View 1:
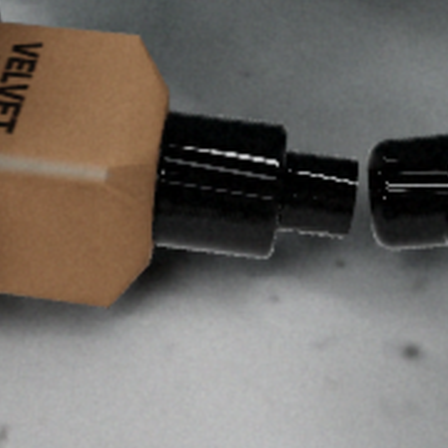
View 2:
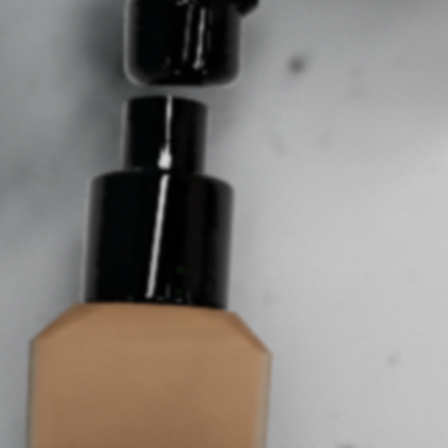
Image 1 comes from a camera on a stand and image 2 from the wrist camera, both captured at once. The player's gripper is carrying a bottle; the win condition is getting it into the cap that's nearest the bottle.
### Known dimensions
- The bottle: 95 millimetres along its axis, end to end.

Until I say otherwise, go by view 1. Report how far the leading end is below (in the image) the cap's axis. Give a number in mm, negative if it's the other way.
0.1
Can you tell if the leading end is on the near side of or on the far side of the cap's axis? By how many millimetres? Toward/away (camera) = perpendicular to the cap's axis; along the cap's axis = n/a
Far side, 3.0 mm
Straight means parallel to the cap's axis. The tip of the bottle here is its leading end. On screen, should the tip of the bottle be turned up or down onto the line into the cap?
up
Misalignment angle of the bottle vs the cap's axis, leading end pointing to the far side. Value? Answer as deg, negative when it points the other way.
11.1
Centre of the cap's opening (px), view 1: (371, 195)
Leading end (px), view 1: (351, 198)
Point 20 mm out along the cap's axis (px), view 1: (227, 208)
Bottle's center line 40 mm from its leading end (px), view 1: (68, 164)
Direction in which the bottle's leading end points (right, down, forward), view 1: [0.99, 0.12, -0.04]
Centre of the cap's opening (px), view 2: (182, 85)
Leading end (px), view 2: (166, 107)
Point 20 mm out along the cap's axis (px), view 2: (177, 237)
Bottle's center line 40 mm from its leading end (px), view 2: (150, 411)
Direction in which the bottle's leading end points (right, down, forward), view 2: [0.05, -0.99, -0.10]
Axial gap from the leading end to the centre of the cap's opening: 2.9 mm
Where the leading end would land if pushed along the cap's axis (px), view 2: (167, 85)
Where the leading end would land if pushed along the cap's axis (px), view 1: (372, 196)
